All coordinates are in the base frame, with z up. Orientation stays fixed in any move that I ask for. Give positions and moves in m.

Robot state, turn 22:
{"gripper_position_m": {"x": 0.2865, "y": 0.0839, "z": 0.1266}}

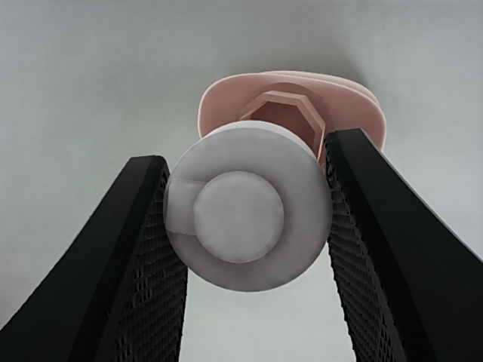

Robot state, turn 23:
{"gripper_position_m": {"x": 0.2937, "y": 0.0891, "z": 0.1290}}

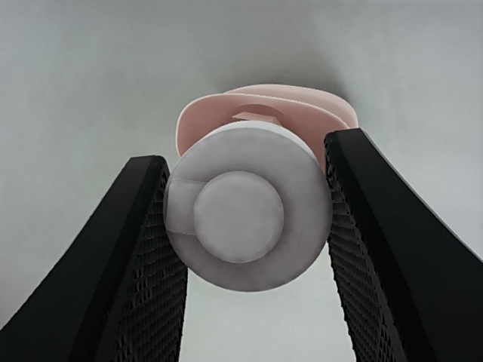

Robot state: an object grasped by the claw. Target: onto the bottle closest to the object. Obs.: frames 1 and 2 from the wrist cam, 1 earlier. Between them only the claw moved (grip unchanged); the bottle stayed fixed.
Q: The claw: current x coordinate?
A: 0.2937 m
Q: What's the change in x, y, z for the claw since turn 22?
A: {"x": 0.0072, "y": 0.0052, "z": 0.0024}
